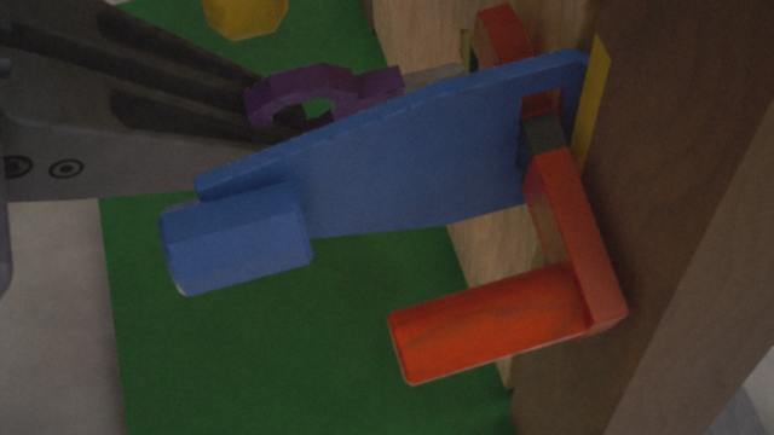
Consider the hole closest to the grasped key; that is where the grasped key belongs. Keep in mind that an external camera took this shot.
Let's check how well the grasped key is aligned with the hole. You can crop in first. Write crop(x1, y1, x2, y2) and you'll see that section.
crop(320, 0, 510, 190)
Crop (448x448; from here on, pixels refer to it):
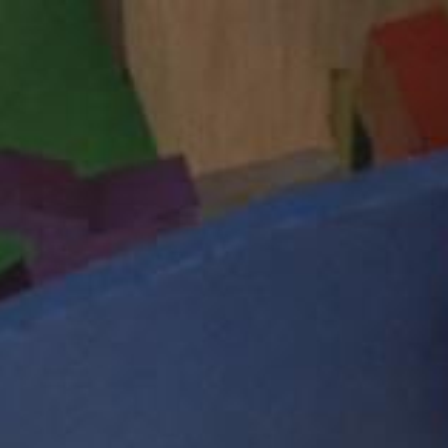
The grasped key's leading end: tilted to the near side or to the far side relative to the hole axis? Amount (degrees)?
0.9° to the far side
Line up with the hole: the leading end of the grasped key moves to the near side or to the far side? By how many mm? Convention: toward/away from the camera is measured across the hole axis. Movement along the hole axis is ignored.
0.3 mm to the far side
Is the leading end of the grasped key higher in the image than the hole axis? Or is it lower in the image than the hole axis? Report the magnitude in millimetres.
0.3 mm lower
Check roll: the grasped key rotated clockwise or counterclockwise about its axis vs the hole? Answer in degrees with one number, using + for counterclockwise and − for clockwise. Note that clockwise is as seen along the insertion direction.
-15.6
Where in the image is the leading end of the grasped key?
(338, 174)
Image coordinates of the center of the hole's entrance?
(360, 164)
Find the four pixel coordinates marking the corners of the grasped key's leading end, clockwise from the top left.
(340, 144), (347, 167), (336, 202), (329, 181)
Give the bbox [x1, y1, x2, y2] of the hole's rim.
[352, 110, 371, 217]
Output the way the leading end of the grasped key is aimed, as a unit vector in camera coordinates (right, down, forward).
[0.96, -0.24, 0.11]
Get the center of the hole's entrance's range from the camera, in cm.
21.6 cm
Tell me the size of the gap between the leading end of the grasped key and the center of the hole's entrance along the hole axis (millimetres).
2.5
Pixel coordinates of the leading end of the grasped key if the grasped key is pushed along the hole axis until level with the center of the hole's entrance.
(362, 168)
